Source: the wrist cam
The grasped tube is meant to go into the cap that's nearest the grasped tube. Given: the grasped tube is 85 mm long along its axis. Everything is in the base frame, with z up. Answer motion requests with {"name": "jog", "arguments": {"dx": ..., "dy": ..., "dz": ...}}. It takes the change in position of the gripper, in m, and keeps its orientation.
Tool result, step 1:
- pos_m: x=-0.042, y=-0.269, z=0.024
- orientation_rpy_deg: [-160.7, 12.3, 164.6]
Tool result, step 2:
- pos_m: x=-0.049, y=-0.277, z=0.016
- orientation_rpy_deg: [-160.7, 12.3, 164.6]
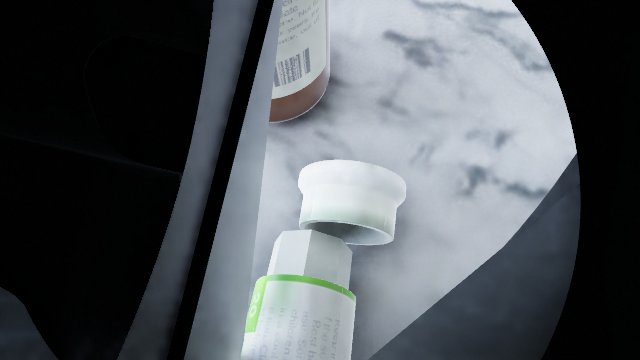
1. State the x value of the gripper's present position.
-0.049
